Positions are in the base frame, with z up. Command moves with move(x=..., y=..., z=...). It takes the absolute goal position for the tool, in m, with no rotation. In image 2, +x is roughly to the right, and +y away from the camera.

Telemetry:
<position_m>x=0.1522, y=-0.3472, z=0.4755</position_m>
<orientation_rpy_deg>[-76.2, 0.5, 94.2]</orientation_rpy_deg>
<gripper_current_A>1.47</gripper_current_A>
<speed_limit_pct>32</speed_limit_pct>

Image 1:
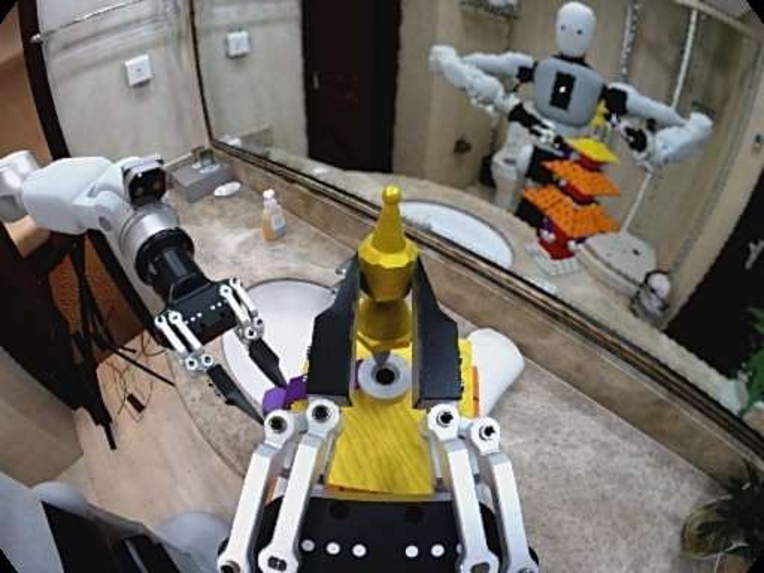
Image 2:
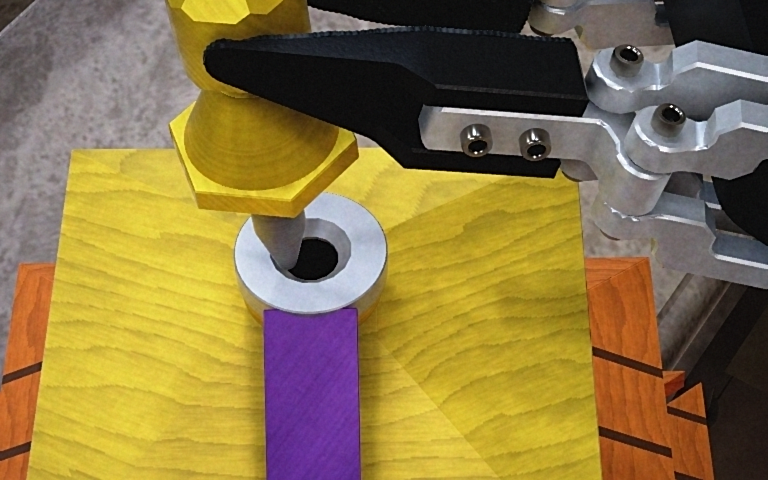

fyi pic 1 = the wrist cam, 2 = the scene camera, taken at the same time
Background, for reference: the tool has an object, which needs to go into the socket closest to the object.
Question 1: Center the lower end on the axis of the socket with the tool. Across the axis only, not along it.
move(x=0.1567, y=-0.3440, z=0.4755)
